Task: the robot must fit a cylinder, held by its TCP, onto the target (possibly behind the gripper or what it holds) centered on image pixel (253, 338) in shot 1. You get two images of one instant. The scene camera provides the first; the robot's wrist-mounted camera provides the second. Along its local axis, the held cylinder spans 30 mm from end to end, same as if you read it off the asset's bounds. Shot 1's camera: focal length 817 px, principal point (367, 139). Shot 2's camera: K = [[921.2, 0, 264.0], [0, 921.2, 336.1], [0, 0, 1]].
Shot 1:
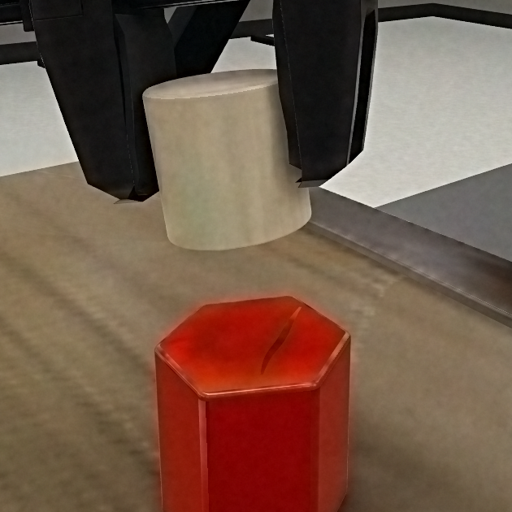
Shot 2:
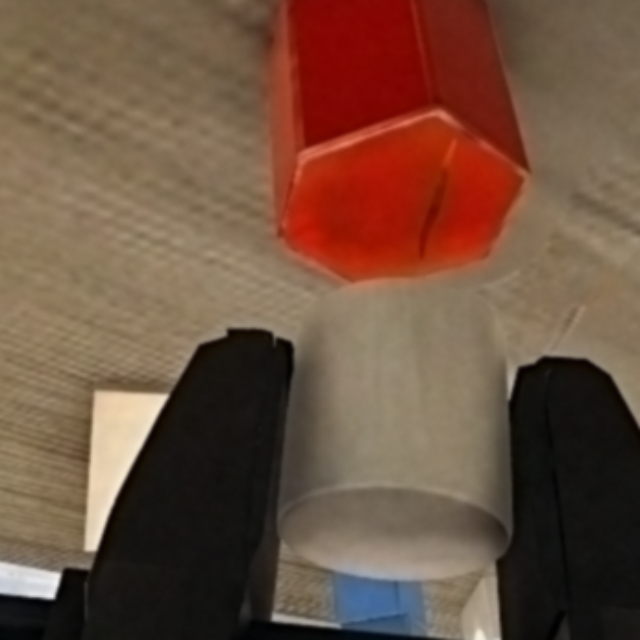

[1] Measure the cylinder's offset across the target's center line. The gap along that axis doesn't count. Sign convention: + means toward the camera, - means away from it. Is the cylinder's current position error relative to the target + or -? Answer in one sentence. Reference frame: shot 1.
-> The error is -.
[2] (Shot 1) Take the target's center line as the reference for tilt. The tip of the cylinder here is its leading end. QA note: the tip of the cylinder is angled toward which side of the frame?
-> Right
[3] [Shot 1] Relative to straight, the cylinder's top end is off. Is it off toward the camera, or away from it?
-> away
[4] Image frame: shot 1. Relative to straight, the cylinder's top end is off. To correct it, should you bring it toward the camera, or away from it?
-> toward
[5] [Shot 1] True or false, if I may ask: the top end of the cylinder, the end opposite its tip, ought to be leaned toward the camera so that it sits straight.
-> True
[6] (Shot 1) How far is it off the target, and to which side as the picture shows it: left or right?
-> 2.2 mm to the left
